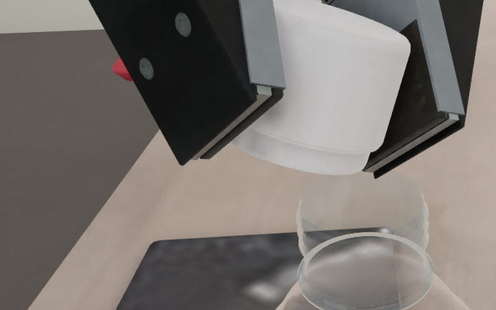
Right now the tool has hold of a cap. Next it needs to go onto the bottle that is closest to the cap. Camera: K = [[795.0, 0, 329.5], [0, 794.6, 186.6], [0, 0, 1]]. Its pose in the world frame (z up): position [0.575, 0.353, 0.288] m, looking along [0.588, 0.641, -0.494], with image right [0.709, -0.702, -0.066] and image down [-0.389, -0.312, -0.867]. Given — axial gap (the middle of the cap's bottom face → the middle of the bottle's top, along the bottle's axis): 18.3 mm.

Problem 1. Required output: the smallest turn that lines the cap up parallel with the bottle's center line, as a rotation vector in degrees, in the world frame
[-7, -21, 0]
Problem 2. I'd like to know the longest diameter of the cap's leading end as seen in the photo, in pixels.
158 px
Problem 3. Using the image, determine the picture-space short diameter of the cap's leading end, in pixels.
45 px
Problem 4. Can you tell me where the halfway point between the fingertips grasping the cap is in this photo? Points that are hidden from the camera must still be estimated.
[322, 133]
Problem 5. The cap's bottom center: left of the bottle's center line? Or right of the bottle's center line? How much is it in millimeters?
Left, 13 mm
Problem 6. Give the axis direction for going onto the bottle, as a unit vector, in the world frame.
[0.00, 0.00, -1.00]
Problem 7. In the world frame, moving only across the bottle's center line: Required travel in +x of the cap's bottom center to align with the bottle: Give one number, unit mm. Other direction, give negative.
13
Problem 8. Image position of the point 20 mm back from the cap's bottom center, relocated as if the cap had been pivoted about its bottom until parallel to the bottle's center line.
[280, 39]
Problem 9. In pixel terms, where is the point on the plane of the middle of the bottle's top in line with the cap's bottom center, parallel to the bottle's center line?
[298, 226]
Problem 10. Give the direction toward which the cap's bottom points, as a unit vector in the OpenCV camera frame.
[-0.28, 0.90, 0.32]
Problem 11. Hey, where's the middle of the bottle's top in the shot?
[361, 207]
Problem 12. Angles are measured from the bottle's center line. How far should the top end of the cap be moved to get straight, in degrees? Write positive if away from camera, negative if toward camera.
-10°
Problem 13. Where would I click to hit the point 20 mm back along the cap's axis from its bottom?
[320, 39]
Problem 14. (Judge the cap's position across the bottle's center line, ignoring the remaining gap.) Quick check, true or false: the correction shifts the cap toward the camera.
False
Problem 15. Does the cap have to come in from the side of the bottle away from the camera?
No
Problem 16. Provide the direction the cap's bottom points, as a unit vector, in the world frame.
[-0.36, 0.12, -0.92]
